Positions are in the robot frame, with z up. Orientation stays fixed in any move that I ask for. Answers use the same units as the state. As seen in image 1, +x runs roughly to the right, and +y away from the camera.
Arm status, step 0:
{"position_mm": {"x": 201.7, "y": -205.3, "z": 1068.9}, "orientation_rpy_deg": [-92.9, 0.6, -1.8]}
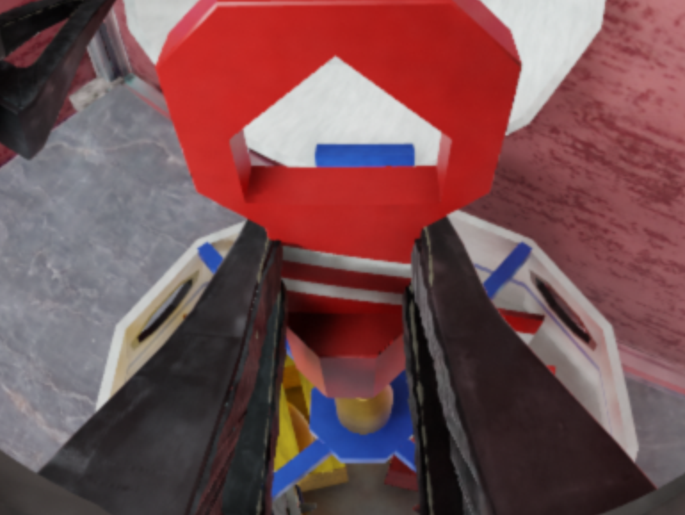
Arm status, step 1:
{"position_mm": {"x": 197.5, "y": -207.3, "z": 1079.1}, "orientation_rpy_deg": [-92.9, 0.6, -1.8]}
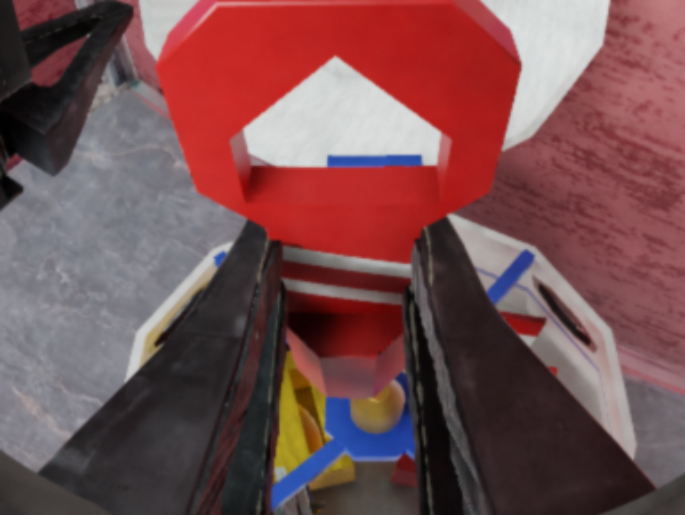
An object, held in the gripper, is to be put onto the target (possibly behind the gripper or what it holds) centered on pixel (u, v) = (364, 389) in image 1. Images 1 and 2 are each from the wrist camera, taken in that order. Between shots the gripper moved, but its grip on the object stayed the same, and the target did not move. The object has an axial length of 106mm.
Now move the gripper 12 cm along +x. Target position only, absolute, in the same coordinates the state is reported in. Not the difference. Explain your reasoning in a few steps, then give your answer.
Now at {"x": 197.5, "y": -207.3, "z": 1079.1}
Move by {"x": 120.0, "y": 0.0, "z": 0.0}
x: 197.5 + 120.0 = 317.5
y: -207.3 + 0.0 = -207.3
z: 1079.1 + 0.0 = 1079.1
Final answer: {"x": 317.5, "y": -207.3, "z": 1079.1}
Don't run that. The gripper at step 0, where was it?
{"x": 201.7, "y": -205.3, "z": 1068.9}
